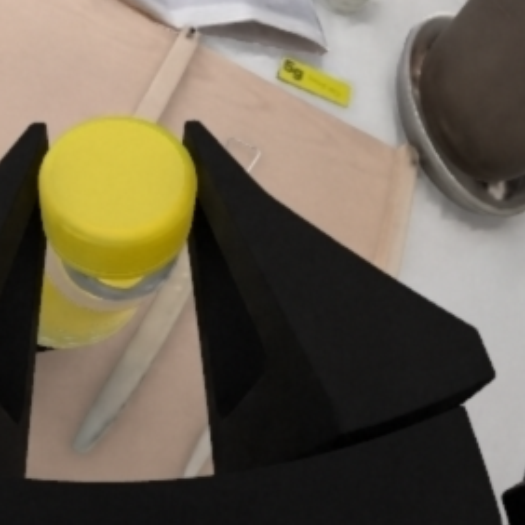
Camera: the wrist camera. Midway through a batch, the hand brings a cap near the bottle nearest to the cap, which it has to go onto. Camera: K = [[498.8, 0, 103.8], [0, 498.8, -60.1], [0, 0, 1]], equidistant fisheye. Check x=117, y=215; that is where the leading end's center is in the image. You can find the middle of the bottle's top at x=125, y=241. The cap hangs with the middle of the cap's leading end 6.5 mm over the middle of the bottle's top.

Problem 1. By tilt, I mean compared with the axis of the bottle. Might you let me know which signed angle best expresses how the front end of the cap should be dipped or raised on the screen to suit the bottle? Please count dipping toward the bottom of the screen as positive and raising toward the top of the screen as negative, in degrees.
-16°
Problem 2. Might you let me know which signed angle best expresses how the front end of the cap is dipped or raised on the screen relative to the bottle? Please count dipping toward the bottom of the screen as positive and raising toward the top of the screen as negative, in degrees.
+16°
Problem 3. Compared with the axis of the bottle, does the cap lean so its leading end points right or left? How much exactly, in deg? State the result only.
12° right
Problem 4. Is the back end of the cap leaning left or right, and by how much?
Left, 12°
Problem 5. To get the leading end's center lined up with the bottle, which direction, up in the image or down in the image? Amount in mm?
4.7 mm down
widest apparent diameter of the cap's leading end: 147 px
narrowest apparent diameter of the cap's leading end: 123 px
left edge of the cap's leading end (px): x=43, y=218
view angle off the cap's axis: 28°
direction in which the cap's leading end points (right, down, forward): [0.01, 0.86, 0.51]
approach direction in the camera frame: [-0.21, 0.67, 0.71]
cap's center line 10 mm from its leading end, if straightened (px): x=129, y=205
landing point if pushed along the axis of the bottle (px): x=110, y=221
